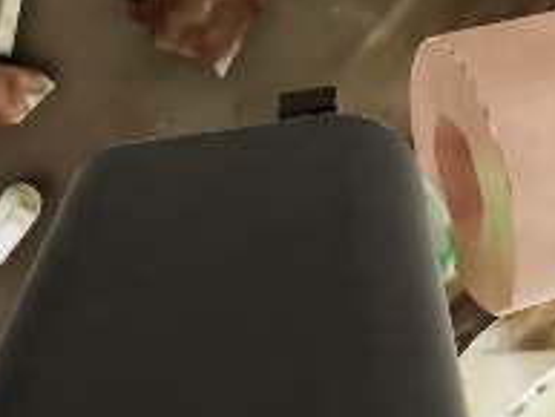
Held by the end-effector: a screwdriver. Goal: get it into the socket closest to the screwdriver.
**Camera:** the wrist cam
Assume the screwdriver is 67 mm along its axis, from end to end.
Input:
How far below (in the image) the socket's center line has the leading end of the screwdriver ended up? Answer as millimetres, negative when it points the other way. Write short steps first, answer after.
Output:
Leading end at x=443, y=220, socket at x=457, y=178
Gap along the axis ≈ 6.4 mm
Pushed straight in, it lands at x=470, y=212
Its miss has a component of 36.8 px toward the bottom of the picture
Scale that way ≈ 4.6 px/mm
Offset = 36.8 / 4.6 = 8.0 mm
Final answer: +8.0
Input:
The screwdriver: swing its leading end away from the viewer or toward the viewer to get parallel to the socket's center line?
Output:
Away
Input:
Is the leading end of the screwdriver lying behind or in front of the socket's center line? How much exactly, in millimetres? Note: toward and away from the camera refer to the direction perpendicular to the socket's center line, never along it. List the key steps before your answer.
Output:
Leading end at x=443, y=220, socket at x=457, y=178
Gap along the axis ≈ 6.4 mm
Pushed straight in, it lands at x=470, y=212
Its miss has a component of 4.0 px toward the viewer
Scale that way ≈ 1.32 px/mm
Offset = 4.0 / 1.32 = 3.0 mm
Final answer: In front, 3.0 mm
